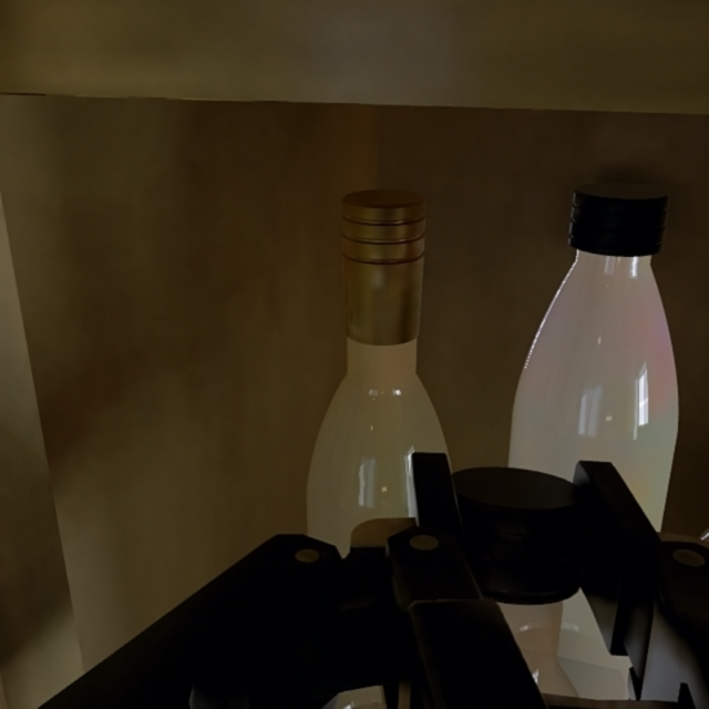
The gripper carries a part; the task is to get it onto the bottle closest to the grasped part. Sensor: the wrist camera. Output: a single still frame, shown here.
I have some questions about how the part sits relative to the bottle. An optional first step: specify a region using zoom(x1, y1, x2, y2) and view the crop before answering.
zoom(370, 460, 590, 680)
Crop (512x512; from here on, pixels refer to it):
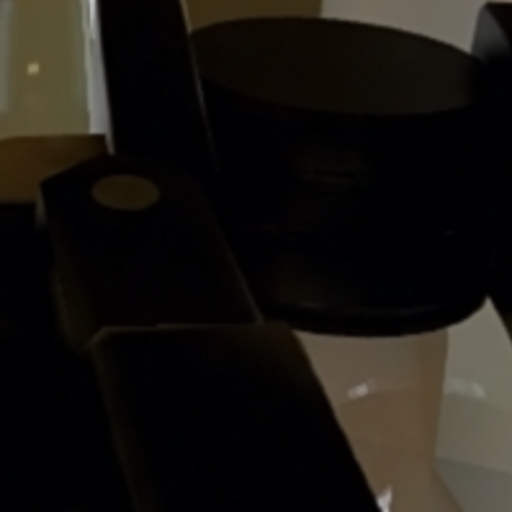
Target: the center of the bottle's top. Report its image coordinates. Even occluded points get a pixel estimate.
(307, 316)
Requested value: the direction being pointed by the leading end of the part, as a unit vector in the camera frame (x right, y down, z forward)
[-0.04, 0.99, 0.14]
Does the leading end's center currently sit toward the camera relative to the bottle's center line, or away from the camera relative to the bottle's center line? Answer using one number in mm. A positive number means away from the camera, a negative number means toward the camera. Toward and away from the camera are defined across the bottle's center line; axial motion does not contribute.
0.3
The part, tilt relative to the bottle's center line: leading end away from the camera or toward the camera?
toward
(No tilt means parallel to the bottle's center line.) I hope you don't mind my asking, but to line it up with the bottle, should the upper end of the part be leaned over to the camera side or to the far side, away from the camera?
Camera side
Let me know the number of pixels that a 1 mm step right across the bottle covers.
11.3
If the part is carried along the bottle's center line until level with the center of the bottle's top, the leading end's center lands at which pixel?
(314, 315)
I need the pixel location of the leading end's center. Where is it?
(319, 264)
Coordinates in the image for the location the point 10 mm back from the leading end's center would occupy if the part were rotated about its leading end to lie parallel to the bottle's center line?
(327, 170)
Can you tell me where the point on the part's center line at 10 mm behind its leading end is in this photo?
(326, 157)
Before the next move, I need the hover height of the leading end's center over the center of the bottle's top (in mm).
5.7
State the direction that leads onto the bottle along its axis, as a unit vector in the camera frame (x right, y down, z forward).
[0.00, 0.92, 0.38]
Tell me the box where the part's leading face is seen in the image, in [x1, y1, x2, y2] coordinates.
[152, 200, 489, 340]
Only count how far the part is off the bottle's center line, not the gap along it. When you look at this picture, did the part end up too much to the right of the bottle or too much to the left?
right
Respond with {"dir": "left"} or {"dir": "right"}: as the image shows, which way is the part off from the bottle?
{"dir": "right"}
